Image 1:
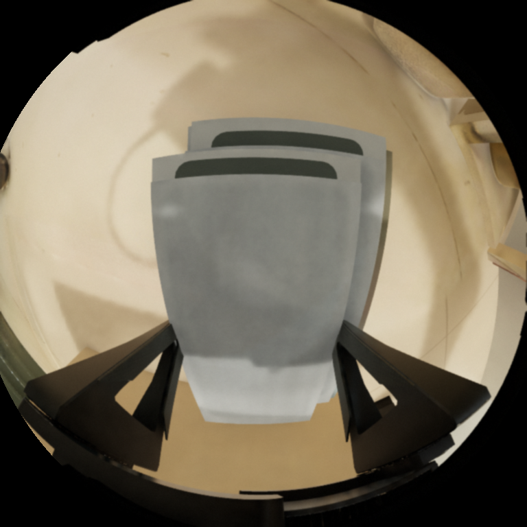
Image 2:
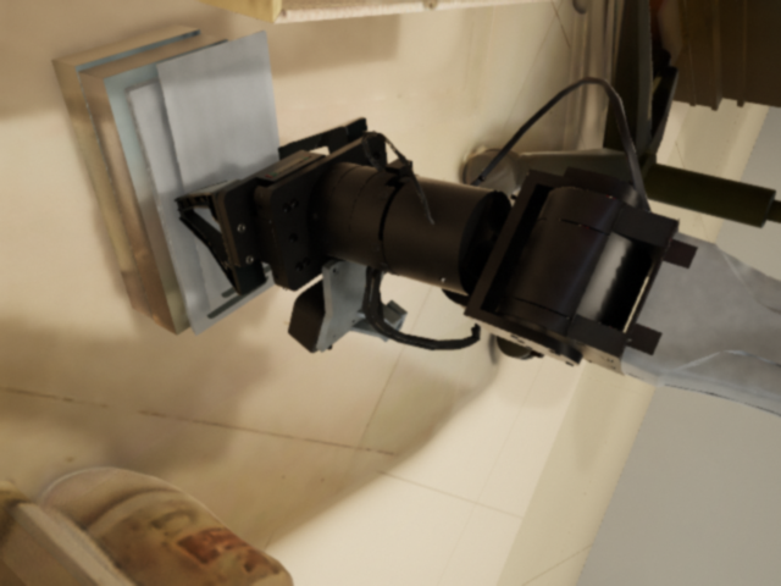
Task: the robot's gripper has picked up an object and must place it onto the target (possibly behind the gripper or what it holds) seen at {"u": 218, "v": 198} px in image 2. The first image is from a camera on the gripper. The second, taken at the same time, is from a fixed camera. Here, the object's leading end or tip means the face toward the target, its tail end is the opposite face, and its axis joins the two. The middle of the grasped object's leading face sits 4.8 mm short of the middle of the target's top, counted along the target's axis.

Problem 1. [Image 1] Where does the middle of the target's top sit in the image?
(285, 325)

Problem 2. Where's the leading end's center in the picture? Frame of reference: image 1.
(256, 347)

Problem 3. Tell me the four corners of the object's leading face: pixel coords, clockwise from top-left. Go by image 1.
(153, 158), (359, 159), (309, 419), (206, 420)

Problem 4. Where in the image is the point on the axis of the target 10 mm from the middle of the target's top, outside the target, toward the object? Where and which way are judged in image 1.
(287, 339)

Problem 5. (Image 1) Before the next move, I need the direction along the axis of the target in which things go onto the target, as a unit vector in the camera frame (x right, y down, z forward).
[-0.02, -0.35, 0.94]

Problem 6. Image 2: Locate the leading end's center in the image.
(235, 178)

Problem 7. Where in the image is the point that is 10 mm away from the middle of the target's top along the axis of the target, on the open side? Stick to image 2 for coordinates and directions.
(228, 202)

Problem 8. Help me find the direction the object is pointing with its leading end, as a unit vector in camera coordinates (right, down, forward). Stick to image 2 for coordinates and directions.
[-0.79, -0.36, 0.50]

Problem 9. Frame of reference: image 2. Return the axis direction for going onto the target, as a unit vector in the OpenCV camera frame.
[-0.79, -0.32, 0.52]

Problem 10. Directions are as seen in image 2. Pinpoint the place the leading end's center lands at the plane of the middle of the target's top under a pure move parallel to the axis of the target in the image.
(231, 176)

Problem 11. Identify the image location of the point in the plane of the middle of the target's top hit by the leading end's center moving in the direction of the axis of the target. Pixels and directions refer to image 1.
(256, 341)

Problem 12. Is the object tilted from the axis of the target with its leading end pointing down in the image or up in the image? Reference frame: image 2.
Up

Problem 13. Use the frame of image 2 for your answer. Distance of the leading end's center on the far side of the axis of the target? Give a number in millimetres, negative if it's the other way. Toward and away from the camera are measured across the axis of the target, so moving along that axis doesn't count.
4.7

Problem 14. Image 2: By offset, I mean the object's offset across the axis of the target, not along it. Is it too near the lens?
No

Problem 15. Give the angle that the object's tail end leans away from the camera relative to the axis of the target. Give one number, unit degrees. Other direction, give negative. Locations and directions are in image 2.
1

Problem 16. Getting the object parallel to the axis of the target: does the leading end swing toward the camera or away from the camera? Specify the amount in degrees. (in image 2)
Away, 1°

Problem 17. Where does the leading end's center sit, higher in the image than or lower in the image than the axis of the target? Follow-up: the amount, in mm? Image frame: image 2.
Higher, 17.1 mm

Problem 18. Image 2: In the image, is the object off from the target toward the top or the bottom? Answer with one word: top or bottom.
top

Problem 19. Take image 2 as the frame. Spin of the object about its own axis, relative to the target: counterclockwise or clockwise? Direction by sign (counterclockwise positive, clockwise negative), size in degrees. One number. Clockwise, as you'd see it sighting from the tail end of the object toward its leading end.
-1

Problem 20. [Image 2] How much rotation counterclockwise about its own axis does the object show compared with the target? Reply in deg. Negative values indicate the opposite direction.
-1

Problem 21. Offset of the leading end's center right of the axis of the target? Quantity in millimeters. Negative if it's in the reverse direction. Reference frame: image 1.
-15.1

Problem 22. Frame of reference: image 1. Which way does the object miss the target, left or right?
left
